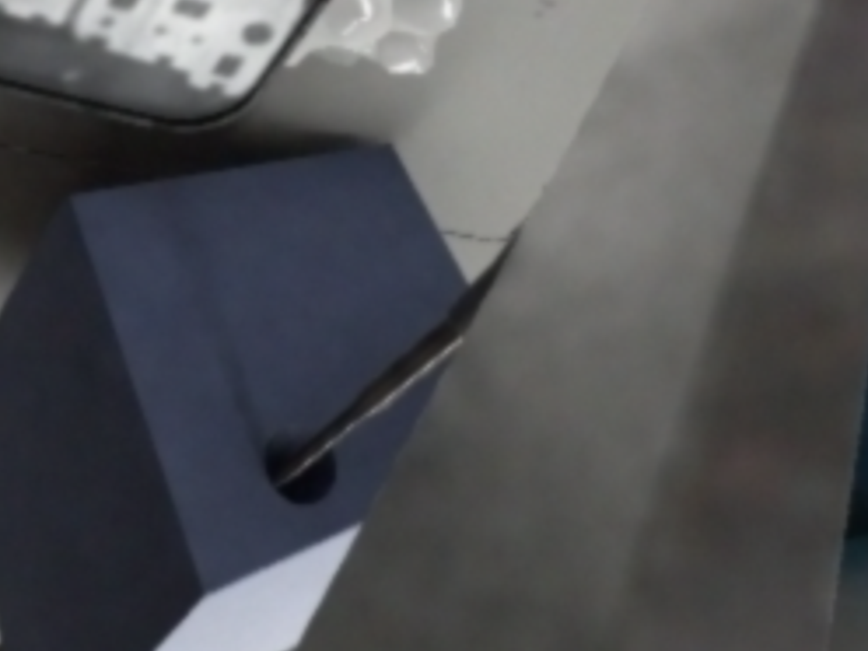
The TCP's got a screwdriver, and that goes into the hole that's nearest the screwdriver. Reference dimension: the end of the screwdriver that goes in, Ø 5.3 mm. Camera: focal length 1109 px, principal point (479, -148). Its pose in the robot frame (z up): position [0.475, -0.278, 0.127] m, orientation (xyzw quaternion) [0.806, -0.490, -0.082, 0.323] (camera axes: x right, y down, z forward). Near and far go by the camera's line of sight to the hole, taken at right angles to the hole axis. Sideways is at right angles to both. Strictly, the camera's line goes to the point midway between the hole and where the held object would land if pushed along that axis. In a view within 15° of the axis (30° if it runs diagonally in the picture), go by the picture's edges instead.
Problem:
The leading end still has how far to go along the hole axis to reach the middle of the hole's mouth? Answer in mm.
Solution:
0.3 mm
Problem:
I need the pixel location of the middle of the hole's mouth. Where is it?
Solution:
(300, 463)
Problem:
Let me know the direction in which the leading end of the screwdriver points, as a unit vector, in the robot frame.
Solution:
[-0.98, 0.21, 0.05]
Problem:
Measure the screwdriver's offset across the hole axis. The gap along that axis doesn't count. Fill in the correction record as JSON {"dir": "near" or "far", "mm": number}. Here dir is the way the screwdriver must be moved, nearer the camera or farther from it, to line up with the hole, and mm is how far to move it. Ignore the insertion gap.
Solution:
{"dir": "far", "mm": 4.0}
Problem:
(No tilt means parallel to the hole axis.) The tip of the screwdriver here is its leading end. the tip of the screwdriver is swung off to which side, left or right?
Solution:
left
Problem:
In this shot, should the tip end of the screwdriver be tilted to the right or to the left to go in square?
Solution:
It should be tilted to the right.
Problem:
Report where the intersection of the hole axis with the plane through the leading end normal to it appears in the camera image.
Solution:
(301, 462)
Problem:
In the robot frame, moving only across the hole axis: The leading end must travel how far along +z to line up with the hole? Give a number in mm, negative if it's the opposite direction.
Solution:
-2.3
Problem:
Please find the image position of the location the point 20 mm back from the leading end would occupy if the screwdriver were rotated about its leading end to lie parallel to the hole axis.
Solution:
(361, 382)
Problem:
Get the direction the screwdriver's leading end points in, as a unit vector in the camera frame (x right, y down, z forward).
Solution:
[-0.66, 0.68, 0.30]
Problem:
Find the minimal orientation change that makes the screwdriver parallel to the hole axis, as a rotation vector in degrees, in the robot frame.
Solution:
[0, -3, 12]
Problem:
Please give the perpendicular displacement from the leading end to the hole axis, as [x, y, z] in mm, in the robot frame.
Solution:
[0.0, -3.4, -2.3]
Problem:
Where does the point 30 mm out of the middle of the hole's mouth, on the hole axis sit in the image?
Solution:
(437, 309)
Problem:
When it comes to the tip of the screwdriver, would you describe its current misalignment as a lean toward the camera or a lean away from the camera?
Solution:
Toward
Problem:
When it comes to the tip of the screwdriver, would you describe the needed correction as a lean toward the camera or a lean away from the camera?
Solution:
Away
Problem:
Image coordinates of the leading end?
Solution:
(273, 482)
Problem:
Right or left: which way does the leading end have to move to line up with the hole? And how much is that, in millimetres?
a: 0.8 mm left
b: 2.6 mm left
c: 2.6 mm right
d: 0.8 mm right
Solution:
d
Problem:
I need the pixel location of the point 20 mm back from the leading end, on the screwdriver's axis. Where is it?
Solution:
(396, 379)
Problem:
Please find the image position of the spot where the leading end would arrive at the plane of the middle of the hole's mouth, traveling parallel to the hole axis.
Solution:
(272, 483)
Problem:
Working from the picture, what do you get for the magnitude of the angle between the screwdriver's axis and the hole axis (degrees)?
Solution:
13
